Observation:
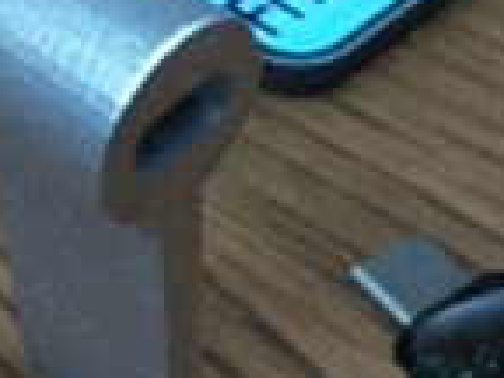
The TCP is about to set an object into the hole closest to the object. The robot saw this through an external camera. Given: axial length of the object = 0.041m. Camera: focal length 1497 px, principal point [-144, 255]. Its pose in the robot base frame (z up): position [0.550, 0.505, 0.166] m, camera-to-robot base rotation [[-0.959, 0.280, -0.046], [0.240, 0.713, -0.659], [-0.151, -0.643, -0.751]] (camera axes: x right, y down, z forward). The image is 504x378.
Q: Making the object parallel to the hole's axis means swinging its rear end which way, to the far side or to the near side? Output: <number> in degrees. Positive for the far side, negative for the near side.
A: 6.6
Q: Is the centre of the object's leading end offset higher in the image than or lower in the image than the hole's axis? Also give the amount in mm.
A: 0 mm
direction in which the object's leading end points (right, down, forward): [-0.47, -0.62, 0.63]
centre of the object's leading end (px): [384, 256]
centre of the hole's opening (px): [182, 124]
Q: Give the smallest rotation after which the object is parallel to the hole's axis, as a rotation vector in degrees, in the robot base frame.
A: [0, 0, 11]
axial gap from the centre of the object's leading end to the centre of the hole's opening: 23 mm
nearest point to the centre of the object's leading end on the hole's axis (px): [386, 254]
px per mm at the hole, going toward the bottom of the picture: 11.0
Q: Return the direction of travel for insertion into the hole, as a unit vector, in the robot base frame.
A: [0.42, -0.91, 0.00]
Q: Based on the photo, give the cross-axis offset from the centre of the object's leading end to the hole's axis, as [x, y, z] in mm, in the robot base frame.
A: [-0.3, -0.1, 0.0]
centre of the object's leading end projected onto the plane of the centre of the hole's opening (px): [179, 126]
